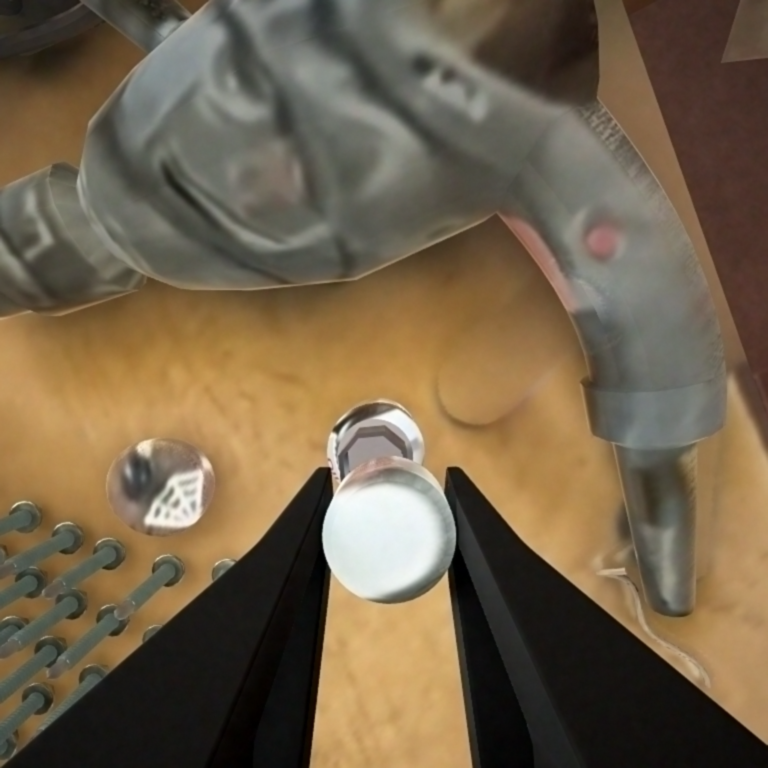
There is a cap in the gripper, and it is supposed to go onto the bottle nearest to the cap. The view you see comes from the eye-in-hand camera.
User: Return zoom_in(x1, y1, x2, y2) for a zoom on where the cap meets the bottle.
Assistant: zoom_in(310, 390, 510, 590)
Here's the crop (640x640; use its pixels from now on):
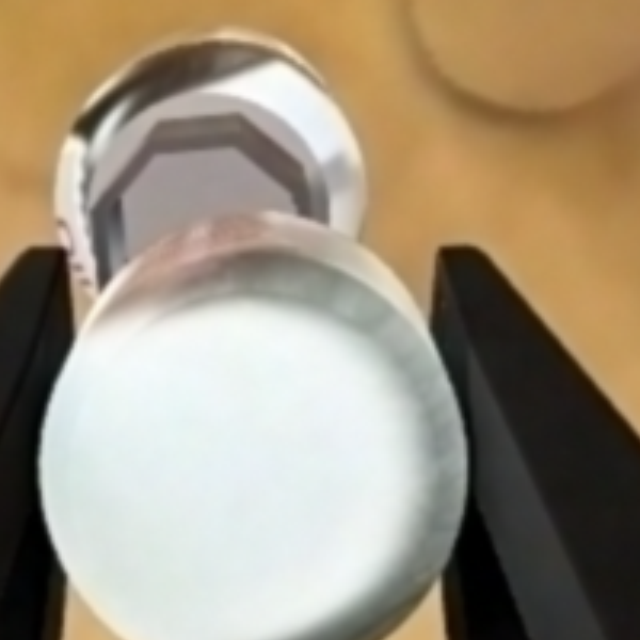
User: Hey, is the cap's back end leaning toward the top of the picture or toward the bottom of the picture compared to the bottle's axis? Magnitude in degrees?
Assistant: 3.6 degrees up
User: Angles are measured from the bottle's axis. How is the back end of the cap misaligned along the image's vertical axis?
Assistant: Tilted up
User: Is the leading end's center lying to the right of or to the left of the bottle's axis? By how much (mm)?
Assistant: 5 mm right
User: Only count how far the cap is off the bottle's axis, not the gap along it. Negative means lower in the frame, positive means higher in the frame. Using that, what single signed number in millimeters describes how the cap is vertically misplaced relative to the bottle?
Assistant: -5 mm
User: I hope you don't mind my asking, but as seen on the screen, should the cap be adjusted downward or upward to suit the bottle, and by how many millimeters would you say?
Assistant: Upward, 5 mm
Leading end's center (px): (255, 396)
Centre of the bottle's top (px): (203, 245)
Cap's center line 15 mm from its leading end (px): (253, 452)
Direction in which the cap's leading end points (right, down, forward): [0.02, 0.04, 1.00]
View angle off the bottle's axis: 11.2 degrees
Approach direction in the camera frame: [0.01, -0.02, 1.00]
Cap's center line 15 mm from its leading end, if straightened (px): (256, 466)
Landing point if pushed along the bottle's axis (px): (253, 304)
